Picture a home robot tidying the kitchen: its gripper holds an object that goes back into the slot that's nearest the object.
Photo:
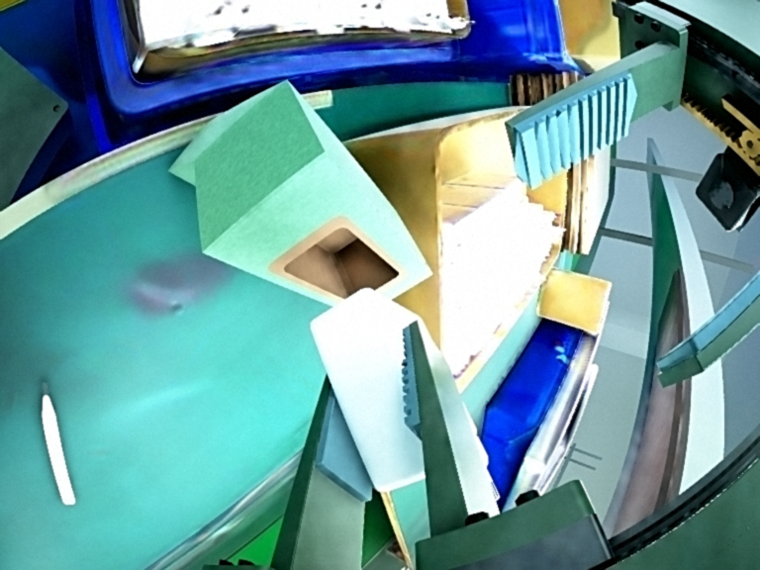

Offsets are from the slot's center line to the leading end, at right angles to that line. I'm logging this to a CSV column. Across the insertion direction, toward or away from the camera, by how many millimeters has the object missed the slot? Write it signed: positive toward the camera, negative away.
3
